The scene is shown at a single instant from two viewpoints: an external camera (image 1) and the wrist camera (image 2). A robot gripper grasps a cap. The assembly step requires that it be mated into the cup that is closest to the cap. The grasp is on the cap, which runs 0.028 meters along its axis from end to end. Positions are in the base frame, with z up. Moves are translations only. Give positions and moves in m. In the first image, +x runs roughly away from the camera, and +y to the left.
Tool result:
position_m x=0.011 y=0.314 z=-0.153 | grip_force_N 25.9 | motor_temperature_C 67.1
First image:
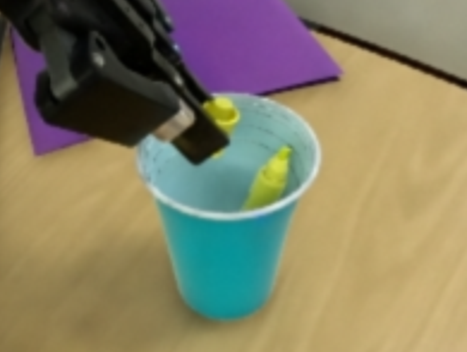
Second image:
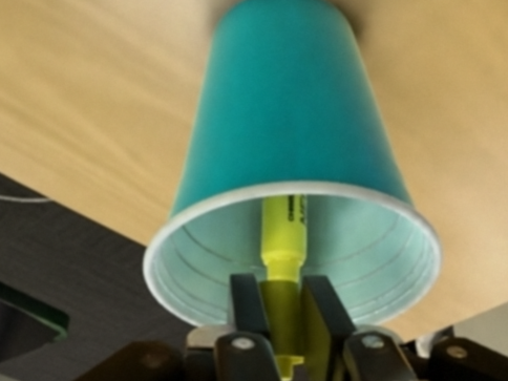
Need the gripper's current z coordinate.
-0.153
